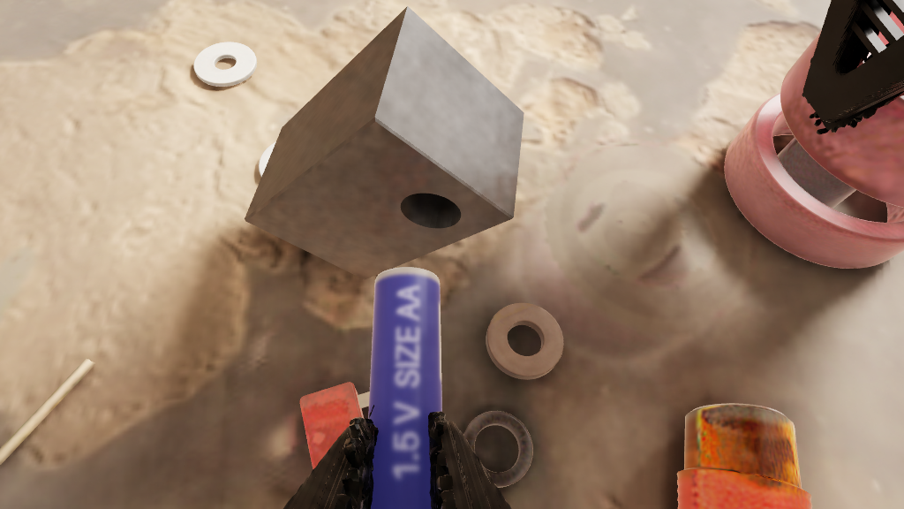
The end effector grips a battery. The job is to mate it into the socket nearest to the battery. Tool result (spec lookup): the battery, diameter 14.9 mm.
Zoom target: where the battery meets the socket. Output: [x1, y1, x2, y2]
[150, 89, 570, 509]
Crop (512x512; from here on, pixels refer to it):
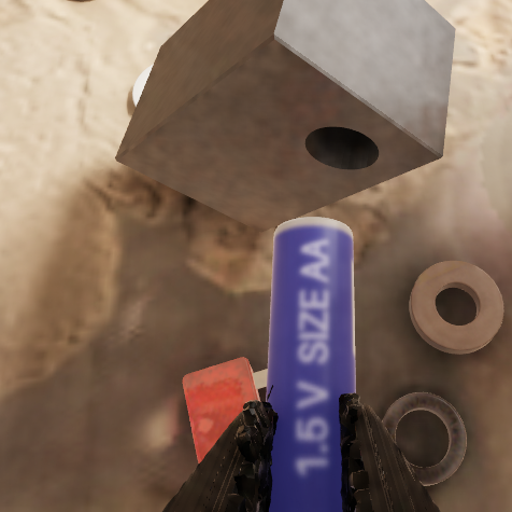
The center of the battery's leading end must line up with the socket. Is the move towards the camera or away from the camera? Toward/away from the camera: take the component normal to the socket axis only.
Away
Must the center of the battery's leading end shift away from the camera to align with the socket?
Yes
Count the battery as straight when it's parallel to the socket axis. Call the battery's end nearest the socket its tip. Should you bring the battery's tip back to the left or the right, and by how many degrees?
The right, 10°
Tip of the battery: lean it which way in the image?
Right
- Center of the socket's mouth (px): [341, 149]
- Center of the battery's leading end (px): [313, 225]
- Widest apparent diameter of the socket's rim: 75 px
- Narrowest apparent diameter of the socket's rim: 41 px
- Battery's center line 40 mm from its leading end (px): [310, 450]
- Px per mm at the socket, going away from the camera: 2.6
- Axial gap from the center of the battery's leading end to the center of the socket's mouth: 19.5 mm
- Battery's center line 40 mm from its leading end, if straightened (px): [267, 447]
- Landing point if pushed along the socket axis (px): [331, 142]
